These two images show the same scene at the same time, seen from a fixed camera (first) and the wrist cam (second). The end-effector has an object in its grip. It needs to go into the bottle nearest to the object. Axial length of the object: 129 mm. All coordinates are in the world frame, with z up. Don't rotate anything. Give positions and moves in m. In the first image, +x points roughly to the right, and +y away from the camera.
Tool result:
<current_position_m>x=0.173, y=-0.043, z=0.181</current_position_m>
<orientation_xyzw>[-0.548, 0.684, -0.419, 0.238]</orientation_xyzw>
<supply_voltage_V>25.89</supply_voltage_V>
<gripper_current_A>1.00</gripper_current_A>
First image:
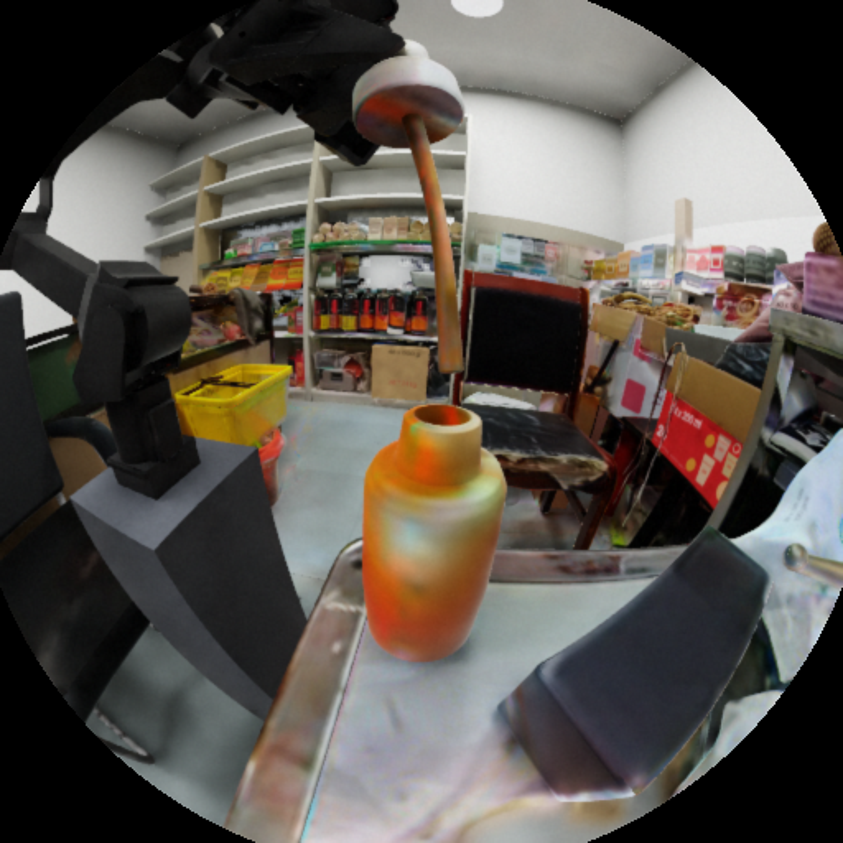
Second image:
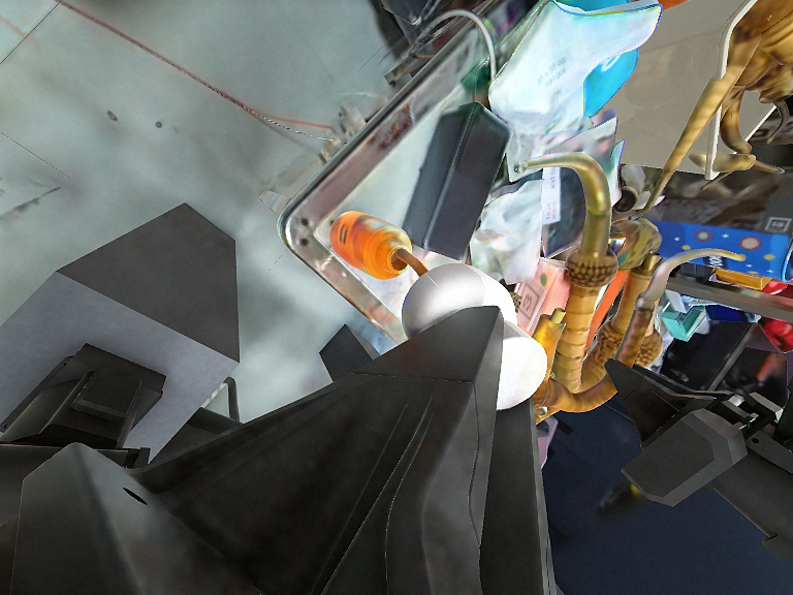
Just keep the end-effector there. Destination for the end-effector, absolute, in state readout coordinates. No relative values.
x=0.173, y=-0.043, z=0.181
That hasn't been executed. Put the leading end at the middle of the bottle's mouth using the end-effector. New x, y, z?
x=0.171, y=-0.051, z=0.172
